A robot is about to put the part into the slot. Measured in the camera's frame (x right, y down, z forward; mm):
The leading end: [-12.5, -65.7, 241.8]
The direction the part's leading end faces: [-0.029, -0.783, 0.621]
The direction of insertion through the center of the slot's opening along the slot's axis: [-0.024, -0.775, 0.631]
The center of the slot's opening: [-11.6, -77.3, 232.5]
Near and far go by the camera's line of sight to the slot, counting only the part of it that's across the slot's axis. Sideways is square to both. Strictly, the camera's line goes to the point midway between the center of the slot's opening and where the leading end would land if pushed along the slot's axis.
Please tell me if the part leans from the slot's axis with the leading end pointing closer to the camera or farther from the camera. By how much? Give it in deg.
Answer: 1° closer

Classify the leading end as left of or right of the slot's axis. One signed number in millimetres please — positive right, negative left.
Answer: -0.2

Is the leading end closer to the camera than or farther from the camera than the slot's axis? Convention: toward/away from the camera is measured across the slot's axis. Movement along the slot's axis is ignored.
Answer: farther
